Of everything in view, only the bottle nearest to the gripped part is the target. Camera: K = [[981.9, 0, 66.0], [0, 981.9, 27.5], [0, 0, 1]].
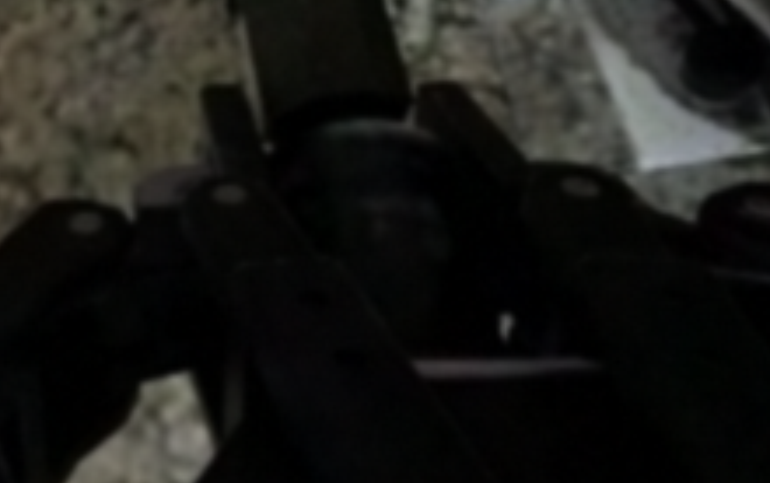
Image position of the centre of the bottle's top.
(335, 122)
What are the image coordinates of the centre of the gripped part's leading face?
(349, 179)
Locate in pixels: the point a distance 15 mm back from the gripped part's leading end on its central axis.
(368, 266)
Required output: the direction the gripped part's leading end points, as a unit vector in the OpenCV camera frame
[0.01, -0.74, 0.68]
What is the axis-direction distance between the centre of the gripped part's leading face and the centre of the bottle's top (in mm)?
11.0 mm
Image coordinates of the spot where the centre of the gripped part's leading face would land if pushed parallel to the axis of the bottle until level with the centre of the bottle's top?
(333, 116)
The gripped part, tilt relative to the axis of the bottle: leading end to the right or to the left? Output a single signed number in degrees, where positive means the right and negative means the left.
1
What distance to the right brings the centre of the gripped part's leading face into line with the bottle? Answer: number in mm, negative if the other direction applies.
0.0
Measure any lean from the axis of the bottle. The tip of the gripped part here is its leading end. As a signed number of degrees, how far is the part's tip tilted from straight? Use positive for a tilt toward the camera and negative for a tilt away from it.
-13°
